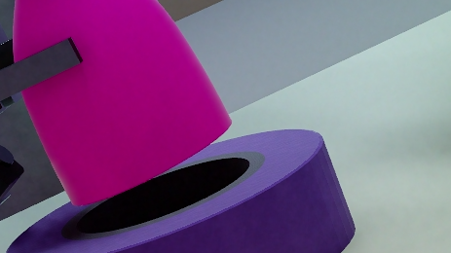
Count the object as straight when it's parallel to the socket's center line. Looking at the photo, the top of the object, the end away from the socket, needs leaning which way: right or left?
right
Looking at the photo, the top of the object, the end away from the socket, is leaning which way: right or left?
left
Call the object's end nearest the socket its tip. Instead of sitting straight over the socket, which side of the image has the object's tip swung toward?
Right
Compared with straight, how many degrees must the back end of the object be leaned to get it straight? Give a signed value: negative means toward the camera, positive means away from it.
-2.8°
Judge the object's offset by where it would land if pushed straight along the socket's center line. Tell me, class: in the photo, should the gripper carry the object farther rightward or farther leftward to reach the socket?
It should carry it farther leftward.
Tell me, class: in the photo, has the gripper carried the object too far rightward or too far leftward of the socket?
It has carried it too far rightward.
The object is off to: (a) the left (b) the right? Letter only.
b
